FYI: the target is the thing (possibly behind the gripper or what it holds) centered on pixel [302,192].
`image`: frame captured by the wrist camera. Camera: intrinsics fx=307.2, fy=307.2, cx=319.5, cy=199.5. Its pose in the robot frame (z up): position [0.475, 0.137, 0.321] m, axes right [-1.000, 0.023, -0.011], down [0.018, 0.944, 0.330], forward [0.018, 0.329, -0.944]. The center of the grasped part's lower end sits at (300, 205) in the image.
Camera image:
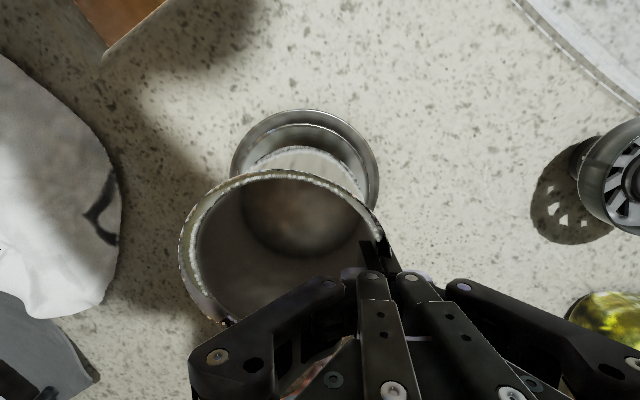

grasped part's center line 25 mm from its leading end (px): (297, 220)
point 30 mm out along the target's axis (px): (299, 204)
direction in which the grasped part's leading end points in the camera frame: [0.04, -0.38, 0.92]

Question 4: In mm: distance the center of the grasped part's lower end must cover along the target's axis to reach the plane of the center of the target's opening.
Unclear at this size: probably 13 to 40 mm. A closer look would help.
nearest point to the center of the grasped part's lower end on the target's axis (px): (299, 206)
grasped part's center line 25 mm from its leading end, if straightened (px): (298, 218)
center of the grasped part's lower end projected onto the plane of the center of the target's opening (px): (303, 191)

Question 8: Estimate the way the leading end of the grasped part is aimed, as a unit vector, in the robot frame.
[-0.03, -0.06, -1.00]

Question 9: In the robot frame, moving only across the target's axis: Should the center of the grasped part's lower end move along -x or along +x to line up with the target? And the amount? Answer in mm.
1.0 mm +x

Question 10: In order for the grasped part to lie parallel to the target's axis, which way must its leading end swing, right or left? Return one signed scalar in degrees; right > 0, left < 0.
-1

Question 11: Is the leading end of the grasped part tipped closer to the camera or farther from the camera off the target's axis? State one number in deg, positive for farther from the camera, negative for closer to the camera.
-4
